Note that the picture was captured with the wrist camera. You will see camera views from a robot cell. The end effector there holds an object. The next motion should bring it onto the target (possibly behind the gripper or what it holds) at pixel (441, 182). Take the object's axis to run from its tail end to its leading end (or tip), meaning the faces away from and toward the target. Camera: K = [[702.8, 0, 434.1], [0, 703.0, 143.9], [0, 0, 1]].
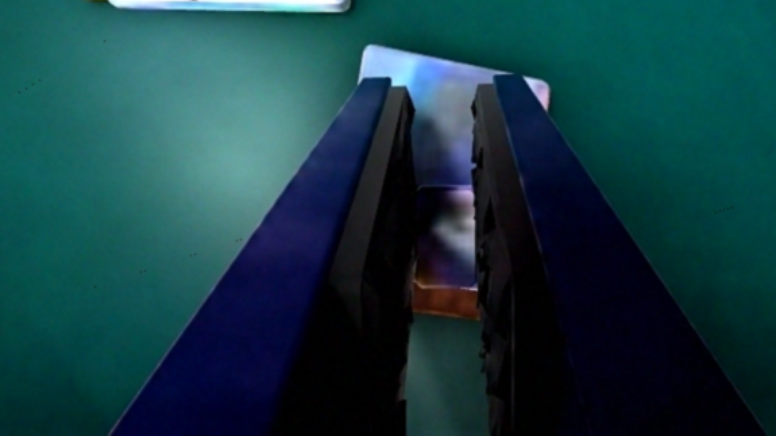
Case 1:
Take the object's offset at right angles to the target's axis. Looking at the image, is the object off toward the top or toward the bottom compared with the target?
It's off toward the bottom of the image.

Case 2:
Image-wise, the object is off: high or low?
Low

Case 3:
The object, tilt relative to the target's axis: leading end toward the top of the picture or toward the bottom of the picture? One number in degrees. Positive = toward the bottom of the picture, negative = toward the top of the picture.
-7

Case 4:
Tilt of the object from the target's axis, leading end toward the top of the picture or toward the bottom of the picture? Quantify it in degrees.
7 deg up

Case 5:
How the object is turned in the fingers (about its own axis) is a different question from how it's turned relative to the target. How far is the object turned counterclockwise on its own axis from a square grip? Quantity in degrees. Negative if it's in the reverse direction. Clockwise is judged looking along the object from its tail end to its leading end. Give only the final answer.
-1

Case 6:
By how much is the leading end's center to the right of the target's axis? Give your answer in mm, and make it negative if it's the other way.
0.3
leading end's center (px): [446, 234]
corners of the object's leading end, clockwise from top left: [414, 185], [477, 184], [477, 283], [415, 284]
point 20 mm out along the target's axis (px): [449, 177]
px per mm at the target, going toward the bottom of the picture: 6.7
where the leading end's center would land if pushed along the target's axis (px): [443, 232]
